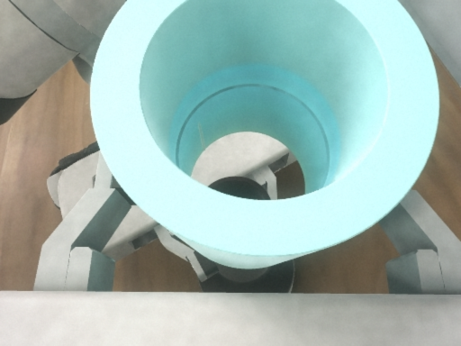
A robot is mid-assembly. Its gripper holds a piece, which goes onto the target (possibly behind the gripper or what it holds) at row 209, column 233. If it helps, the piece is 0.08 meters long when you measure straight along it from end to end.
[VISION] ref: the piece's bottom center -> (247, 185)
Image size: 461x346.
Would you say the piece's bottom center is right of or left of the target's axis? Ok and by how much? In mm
right, 8.2 mm
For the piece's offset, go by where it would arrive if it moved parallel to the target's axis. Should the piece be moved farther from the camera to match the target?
Yes
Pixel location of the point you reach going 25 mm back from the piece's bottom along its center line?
(250, 166)
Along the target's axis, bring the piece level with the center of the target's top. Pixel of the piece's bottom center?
(253, 242)
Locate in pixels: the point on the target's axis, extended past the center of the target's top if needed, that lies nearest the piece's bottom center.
(221, 145)
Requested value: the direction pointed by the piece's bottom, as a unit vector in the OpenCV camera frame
[0.01, 0.28, 0.96]
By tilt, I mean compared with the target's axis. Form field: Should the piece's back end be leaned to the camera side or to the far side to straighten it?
The back end should be leaned 16° to the far side.
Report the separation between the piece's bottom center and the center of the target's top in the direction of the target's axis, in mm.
61.4 mm
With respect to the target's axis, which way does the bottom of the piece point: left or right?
left
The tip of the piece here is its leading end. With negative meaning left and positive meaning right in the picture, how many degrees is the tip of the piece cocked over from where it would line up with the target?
-3°
